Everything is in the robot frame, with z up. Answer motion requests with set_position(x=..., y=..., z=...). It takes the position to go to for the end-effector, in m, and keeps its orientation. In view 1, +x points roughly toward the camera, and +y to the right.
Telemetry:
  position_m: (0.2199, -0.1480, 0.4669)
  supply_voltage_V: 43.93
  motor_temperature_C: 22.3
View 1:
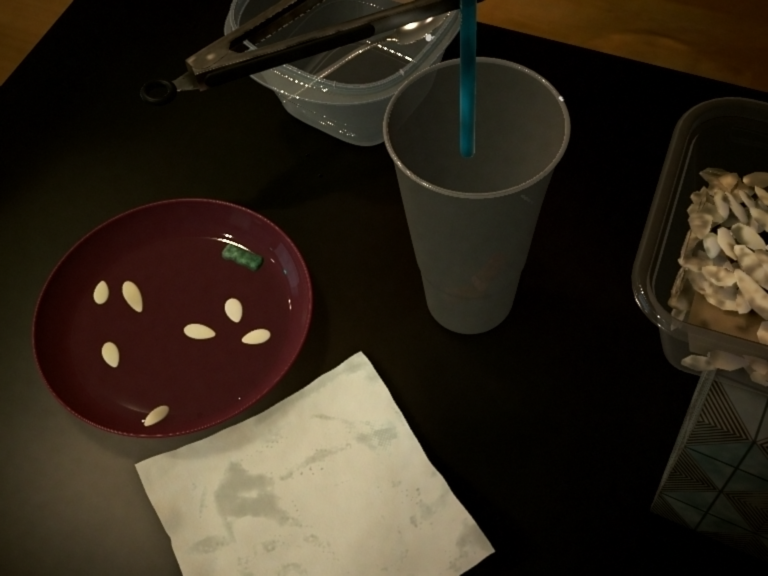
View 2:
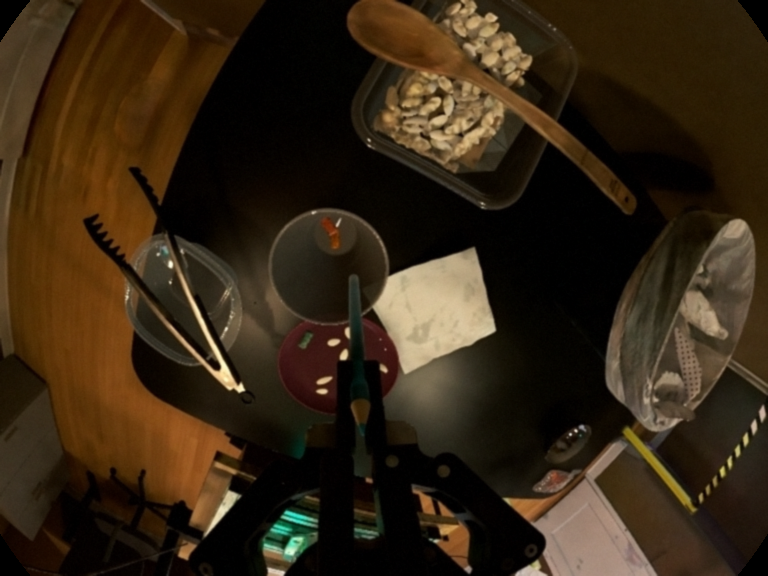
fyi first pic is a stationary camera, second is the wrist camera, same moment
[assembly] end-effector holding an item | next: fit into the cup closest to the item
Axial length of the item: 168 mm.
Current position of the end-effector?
(0.2199, -0.1480, 0.4669)
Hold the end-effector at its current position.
set_position(x=0.2199, y=-0.1480, z=0.4669)
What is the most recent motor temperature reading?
22.3 C
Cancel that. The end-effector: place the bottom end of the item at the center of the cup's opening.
set_position(x=0.1992, y=-0.1410, z=0.4665)
